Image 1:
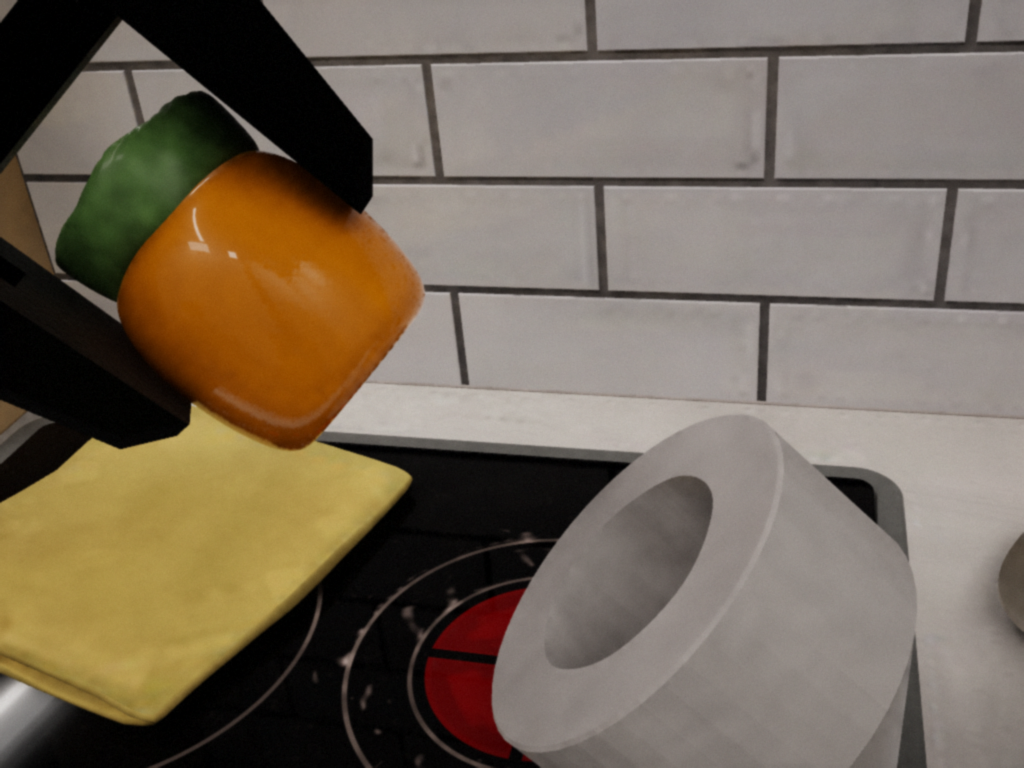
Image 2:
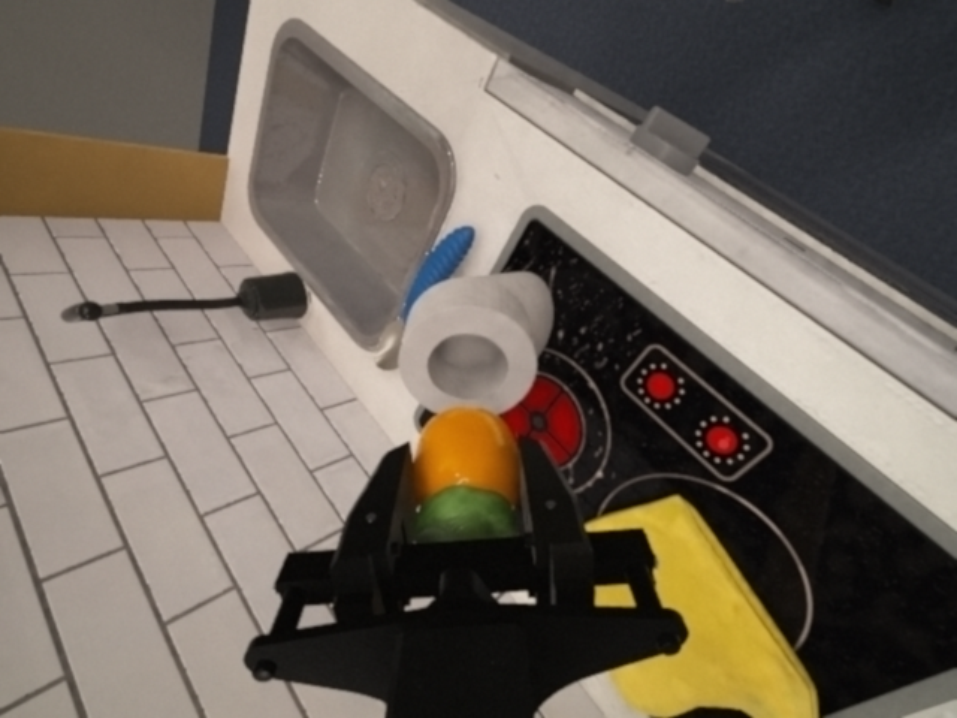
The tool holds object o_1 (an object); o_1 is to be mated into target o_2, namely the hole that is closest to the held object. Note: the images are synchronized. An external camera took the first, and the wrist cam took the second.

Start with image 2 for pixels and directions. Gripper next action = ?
Tilt the object's rear end 8 degrees closer to the camera, pivoting on its leading end. Shift the object 10 mm farther from the camera. Then push it straight in.
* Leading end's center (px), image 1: (367, 381)
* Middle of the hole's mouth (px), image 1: (624, 569)
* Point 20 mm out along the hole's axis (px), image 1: (539, 498)
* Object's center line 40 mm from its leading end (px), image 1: (160, 203)
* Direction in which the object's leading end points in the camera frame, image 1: [0.75, 0.65, 0.10]
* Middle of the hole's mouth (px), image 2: (467, 367)
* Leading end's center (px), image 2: (467, 429)
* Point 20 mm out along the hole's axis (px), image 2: (466, 392)
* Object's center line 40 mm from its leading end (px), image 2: (466, 524)
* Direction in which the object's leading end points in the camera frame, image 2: [-0.01, -0.67, 0.74]
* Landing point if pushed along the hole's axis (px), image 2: (469, 351)
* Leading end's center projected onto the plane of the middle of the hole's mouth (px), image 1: (632, 599)
